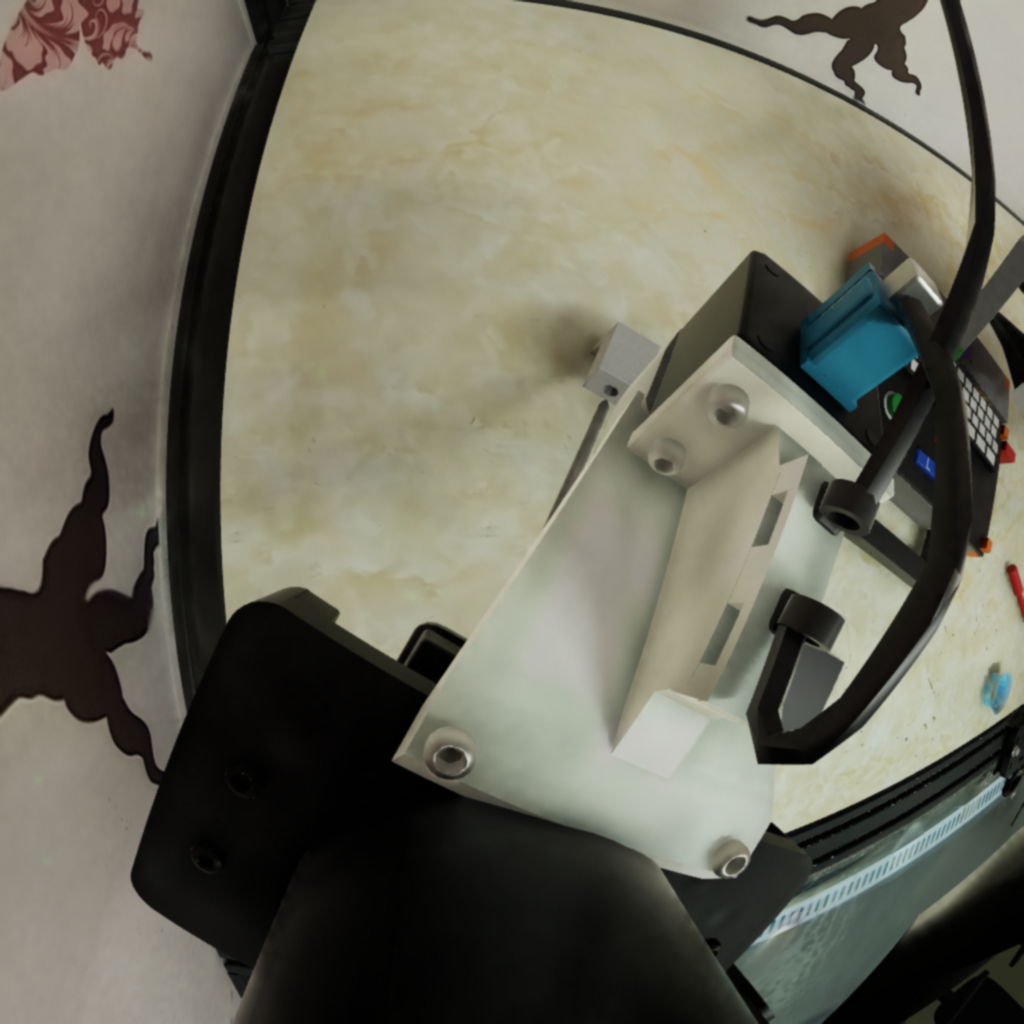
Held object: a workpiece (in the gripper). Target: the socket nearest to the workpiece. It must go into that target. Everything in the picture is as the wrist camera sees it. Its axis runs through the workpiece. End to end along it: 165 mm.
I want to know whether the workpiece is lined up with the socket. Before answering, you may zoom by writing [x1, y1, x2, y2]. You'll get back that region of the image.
[570, 360, 670, 460]
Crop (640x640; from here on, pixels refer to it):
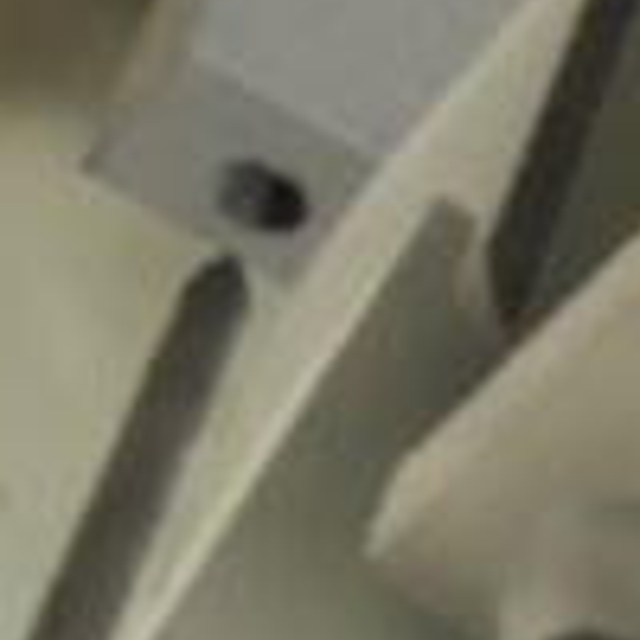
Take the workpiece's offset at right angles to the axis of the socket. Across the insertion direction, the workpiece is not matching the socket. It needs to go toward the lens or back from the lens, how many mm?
Toward the lens, 2.3 mm.
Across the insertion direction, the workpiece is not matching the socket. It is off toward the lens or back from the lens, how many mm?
Back from the lens, 2.3 mm.
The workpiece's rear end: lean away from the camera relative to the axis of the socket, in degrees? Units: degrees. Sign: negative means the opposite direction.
-16
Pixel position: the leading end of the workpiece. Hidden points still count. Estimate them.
[231, 263]
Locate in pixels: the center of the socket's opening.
[255, 197]
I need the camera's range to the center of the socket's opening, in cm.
25.1 cm
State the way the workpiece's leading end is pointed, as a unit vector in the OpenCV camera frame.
[0.38, -0.73, 0.56]
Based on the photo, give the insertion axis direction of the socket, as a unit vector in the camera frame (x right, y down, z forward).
[0.39, -0.87, 0.31]
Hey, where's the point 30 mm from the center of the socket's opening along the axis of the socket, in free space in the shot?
[130, 510]
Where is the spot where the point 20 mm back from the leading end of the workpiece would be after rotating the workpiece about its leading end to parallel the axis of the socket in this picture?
[148, 470]
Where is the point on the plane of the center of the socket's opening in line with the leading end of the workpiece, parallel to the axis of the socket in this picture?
[251, 213]
